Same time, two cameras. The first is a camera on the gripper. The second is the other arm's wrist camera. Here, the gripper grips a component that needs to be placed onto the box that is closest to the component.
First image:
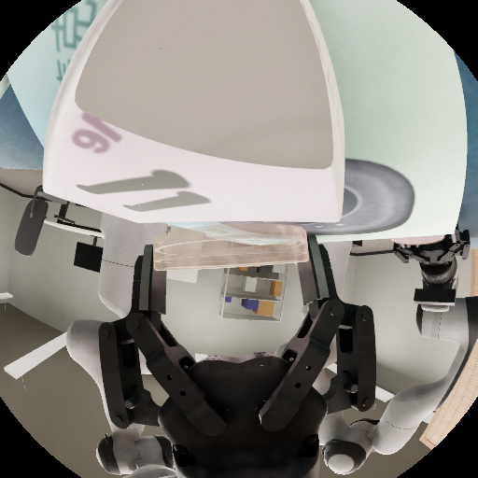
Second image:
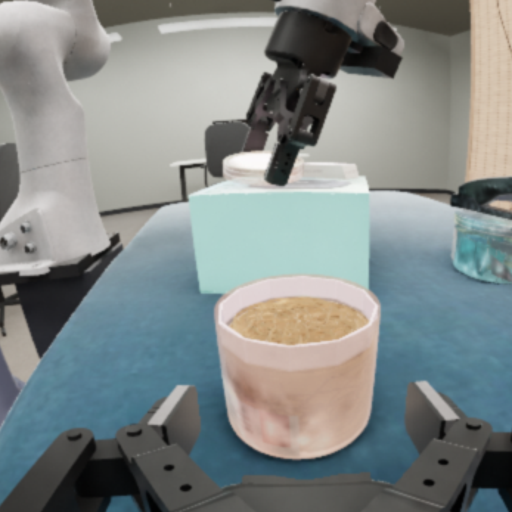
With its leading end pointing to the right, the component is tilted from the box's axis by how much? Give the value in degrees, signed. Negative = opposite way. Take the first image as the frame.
-11.9
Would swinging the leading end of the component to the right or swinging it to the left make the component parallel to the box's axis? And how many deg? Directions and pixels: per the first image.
11.9 degrees right
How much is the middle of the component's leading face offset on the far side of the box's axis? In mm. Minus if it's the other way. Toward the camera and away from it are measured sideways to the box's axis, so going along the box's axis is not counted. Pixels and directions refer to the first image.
29.4
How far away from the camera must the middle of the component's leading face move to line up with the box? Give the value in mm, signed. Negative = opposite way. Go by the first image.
-29.4
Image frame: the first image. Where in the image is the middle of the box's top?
[234, 206]
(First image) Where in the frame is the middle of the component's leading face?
[230, 240]
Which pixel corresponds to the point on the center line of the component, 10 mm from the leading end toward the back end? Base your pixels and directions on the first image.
[231, 258]
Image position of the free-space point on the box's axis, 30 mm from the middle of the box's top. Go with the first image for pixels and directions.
[223, 277]
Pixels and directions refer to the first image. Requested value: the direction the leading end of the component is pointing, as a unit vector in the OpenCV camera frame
[-0.06, -0.99, 0.14]
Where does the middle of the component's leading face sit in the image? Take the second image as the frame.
[263, 173]
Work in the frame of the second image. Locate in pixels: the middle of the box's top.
[290, 181]
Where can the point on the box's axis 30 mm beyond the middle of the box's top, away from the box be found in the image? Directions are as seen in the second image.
[289, 153]
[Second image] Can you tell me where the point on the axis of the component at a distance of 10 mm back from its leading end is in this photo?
[263, 164]
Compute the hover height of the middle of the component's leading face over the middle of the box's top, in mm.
10.3
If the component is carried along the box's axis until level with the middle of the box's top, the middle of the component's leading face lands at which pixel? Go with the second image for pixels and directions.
[263, 183]
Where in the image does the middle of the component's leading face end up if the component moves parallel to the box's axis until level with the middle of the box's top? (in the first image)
[232, 222]
